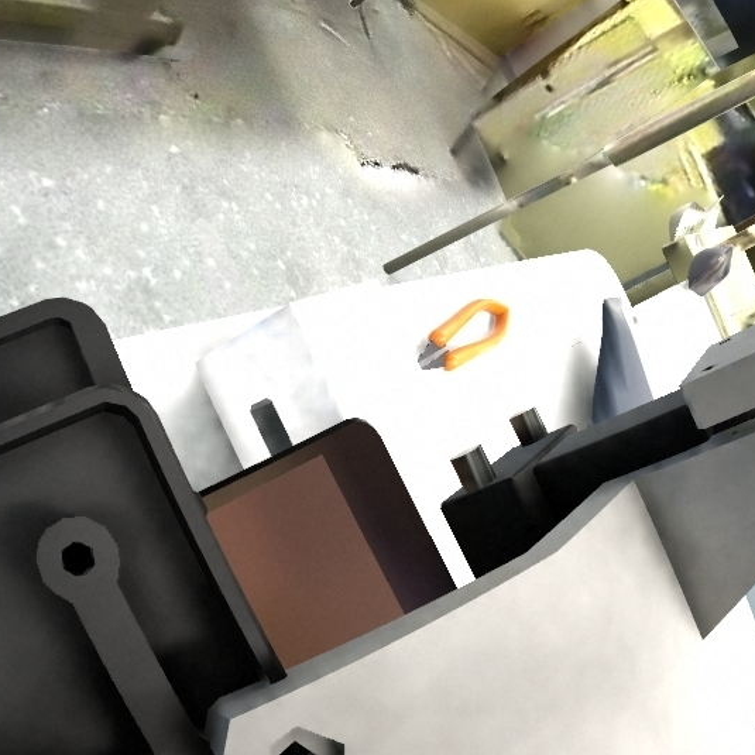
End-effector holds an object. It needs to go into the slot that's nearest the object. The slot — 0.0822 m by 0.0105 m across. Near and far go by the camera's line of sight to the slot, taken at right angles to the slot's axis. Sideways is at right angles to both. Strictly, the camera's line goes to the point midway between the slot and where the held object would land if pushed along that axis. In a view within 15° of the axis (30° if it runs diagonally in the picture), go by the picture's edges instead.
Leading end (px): (427, 544)
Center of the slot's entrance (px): (317, 524)
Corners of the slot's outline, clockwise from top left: (247, 407), (269, 395), (389, 637), (364, 641)
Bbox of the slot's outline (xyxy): [247, 395, 389, 641]
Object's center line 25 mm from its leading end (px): (367, 588)
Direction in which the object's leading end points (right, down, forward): [0.64, -0.25, 0.72]
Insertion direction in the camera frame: [0.54, -0.21, 0.82]
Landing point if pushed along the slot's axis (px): (429, 542)
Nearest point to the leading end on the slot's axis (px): (315, 526)
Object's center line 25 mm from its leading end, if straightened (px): (378, 588)
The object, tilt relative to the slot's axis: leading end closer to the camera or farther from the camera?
Closer
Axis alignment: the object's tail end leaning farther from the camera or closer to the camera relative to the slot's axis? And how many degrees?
8 degrees farther
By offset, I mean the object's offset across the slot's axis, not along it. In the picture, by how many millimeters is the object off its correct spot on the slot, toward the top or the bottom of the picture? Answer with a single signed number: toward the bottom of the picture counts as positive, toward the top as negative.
+23.8 mm
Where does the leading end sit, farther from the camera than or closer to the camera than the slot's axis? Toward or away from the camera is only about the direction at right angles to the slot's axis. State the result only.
Closer
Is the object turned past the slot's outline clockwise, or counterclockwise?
counterclockwise
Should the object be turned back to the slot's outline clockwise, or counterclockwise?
clockwise
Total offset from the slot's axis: 38.2 mm
